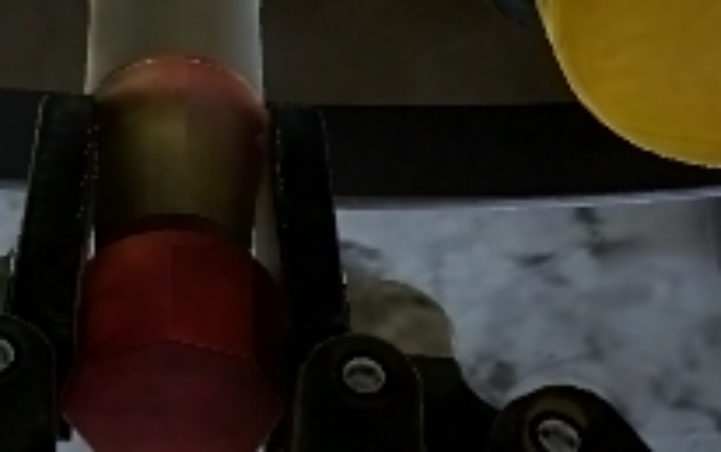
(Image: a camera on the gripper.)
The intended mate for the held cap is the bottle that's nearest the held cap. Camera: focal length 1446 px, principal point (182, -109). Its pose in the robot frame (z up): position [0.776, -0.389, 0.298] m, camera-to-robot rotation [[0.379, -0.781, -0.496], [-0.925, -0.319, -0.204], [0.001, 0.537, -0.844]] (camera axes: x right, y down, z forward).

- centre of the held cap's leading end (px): (175, 300)
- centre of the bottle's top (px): (173, 268)
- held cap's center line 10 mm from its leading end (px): (173, 374)
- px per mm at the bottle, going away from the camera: 6.0
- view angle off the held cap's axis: 50.9°
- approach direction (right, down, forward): [0.00, -0.54, 0.84]
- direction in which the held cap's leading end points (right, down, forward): [0.02, -0.58, 0.82]
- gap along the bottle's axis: 5.0 mm
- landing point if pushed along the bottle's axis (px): (175, 267)

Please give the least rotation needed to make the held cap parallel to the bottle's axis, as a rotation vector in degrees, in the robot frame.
[0, 3, 0]

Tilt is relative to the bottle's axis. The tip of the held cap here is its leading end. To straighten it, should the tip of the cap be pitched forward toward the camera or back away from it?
The tip should be pitched back away from the camera.

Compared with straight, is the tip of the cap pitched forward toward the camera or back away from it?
The tip is pitched forward toward the camera.

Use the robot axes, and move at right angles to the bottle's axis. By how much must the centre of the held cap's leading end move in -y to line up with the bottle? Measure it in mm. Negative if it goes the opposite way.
-0.2

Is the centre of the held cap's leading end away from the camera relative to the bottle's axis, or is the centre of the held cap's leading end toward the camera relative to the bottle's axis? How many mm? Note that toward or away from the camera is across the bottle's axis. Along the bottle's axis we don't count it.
toward, 0.1 mm
